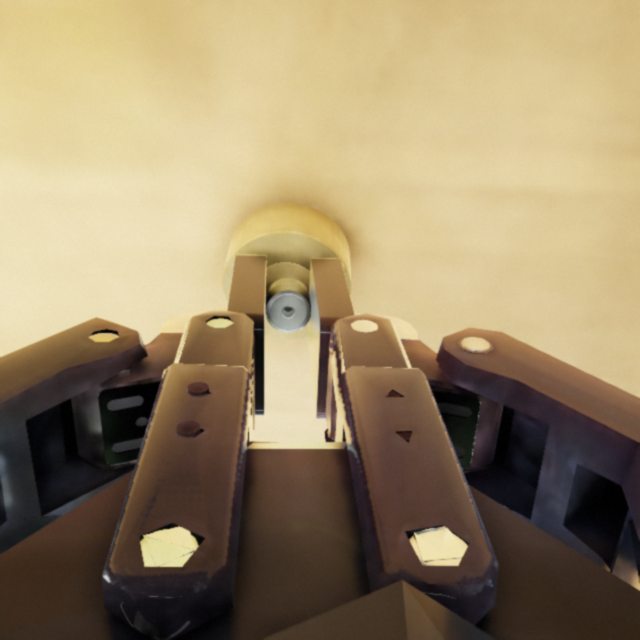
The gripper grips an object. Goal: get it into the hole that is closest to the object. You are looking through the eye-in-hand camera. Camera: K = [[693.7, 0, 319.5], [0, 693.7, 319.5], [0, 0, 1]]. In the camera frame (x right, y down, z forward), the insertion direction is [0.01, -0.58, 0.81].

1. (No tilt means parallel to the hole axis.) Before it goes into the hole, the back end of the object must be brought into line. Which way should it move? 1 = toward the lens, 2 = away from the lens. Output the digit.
2
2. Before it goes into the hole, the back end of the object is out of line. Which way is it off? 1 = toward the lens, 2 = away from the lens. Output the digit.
1
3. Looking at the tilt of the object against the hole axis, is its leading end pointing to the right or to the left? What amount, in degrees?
Left, 2°
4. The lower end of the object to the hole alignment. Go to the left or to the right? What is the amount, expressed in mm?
Left, 1 mm
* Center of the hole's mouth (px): x=286, y=289
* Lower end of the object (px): x=288, y=298
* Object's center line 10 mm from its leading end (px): x=288, y=311
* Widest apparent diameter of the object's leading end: 44 px
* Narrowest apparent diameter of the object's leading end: 42 px
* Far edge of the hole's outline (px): x=284, y=314
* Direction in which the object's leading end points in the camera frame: [-0.05, -0.32, 0.95]
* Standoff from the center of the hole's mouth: 4 mm
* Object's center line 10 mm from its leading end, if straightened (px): x=285, y=323
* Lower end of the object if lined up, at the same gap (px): x=285, y=298
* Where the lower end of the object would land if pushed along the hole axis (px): x=288, y=289
